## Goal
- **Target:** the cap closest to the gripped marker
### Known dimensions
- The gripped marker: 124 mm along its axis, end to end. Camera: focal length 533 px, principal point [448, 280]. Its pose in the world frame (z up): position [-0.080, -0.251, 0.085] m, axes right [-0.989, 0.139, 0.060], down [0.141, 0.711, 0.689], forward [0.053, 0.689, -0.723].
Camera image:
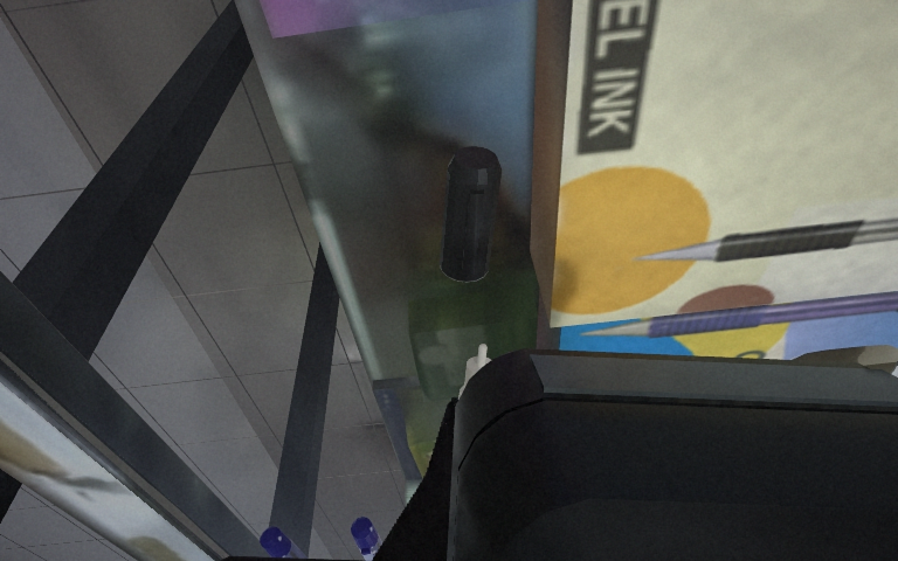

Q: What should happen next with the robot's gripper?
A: Tilt the gripped marker's rear end 14 deg away from the camera, pivoting on its leading end. Move the gripped marker 6.7 mm left and 5.2 mm toward the camera. Then push it straight in.
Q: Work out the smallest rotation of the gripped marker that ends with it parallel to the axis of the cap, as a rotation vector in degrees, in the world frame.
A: [-14, 3, 1]
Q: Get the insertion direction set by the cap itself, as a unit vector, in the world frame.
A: [-0.20, -0.98, 0.01]
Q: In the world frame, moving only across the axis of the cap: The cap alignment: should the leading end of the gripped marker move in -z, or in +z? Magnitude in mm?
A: +z, 3.8 mm
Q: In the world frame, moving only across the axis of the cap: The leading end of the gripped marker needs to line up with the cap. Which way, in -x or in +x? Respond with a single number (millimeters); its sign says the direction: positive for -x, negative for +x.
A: -7.5
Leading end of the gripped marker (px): [483, 344]
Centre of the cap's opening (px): [464, 266]
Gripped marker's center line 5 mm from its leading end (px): [481, 360]
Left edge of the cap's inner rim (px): [443, 263]
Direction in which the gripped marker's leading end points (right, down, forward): [0.07, -0.87, -0.49]
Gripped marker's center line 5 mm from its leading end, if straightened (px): [481, 356]
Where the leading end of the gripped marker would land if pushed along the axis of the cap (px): [498, 254]
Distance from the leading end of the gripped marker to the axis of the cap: 8.5 mm
